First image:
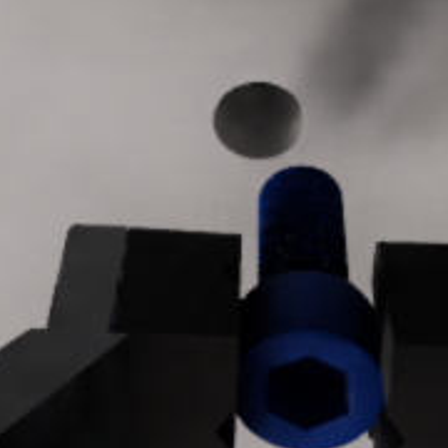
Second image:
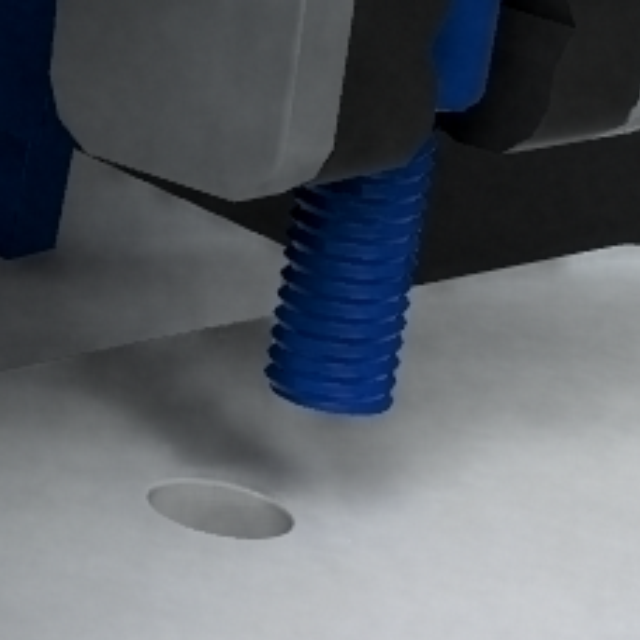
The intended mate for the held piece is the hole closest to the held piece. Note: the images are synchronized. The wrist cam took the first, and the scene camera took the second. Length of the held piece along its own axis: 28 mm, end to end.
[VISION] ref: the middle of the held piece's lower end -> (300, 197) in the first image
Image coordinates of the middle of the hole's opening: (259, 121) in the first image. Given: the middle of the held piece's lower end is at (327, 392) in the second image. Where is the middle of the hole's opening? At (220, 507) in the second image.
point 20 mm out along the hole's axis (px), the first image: (257, 243)
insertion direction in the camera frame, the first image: [0.07, -0.46, 0.89]
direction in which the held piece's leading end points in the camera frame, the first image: [0.07, -0.42, 0.91]
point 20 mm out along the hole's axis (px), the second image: (281, 207)
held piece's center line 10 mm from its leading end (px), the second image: (353, 240)
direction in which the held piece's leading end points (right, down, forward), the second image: [-0.20, 0.91, 0.36]
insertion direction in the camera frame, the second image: [-0.24, 0.89, 0.38]
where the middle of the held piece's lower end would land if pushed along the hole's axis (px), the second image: (301, 515)
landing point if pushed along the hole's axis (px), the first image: (298, 149)
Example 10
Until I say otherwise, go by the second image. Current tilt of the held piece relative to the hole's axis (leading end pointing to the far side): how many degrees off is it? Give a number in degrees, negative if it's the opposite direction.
-2
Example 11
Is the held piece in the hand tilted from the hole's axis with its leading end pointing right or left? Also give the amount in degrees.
2 degrees right
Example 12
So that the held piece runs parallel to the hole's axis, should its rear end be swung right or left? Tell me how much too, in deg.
2 degrees right
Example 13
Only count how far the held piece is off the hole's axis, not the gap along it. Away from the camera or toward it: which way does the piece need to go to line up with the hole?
toward
